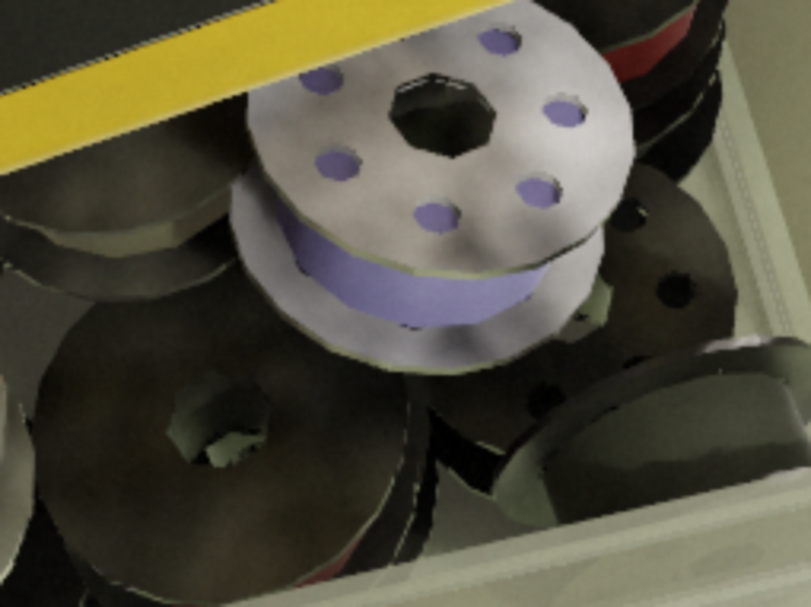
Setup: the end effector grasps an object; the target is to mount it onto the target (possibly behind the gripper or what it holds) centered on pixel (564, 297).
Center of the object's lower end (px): (417, 218)
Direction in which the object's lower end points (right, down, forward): [-0.19, 0.72, 0.67]
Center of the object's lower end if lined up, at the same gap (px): (558, 181)
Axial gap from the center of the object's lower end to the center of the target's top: 14.7 mm
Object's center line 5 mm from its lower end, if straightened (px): (410, 175)
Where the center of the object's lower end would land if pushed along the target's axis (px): (433, 332)

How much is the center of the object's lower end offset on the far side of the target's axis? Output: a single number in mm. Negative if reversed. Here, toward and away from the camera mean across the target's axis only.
-1.4

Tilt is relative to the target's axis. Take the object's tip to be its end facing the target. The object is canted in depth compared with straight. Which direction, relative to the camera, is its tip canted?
Toward the camera

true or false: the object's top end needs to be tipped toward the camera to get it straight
true
